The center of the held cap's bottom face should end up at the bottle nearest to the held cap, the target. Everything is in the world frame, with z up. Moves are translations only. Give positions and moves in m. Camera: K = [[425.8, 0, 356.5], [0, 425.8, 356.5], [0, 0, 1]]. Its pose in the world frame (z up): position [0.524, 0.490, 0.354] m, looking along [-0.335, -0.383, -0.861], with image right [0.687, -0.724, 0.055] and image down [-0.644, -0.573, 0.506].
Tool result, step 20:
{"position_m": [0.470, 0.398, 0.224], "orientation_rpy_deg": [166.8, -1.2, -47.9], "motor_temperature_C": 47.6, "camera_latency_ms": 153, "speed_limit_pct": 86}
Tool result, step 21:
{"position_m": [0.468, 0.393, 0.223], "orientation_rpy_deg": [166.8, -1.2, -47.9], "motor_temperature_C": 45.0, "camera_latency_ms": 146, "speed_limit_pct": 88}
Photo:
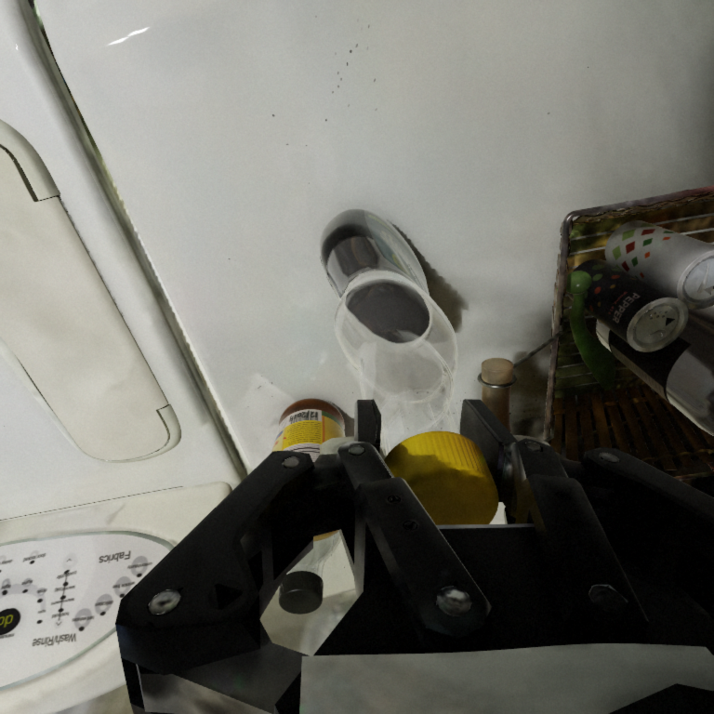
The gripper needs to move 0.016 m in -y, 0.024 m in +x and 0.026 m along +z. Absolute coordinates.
[0.492, 0.377, 0.249]

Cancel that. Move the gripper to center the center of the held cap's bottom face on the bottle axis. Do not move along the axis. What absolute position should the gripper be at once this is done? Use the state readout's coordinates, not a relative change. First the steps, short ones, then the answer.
Now at [0.468, 0.393, 0.223]
Move by [-0.003, -0.003, 0.000]
x: 0.468 - 0.003 = 0.465
y: 0.393 - 0.003 = 0.390
z: 0.223 + 0.000 = 0.223
Answer: [0.465, 0.390, 0.223]
